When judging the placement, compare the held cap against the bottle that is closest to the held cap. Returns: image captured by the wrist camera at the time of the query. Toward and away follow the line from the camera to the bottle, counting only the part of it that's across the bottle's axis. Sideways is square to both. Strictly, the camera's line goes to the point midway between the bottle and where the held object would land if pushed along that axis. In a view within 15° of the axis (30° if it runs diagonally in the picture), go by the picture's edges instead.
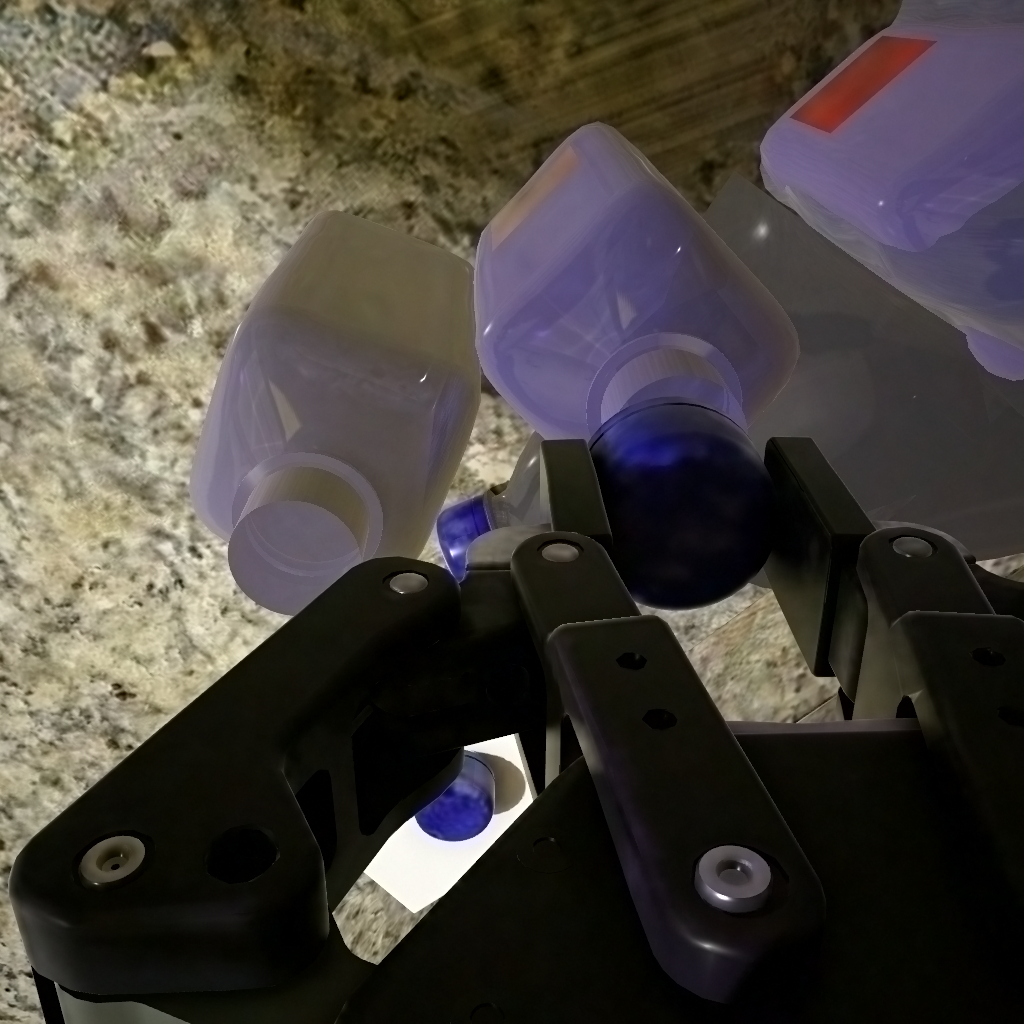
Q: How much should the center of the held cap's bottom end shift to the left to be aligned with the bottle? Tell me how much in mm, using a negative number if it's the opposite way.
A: -4.7

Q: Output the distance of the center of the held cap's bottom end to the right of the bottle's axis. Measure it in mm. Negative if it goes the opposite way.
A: -4.7

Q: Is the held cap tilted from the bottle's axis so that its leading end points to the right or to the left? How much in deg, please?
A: 0 degrees

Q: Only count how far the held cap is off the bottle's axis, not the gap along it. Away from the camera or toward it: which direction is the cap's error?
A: Toward the camera.

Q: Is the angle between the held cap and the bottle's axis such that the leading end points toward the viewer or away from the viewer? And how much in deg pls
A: away, 1 degree

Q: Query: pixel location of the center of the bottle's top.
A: (678, 441)

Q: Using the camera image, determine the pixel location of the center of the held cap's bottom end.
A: (666, 482)

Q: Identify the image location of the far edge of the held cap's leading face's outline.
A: (697, 556)

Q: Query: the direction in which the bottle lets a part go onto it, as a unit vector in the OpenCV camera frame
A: [-0.03, -0.45, 0.89]

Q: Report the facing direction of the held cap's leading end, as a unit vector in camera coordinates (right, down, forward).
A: [-0.02, -0.43, 0.90]

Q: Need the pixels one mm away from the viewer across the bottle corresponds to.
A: 4.8

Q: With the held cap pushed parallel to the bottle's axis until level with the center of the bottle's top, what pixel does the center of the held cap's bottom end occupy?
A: (646, 432)
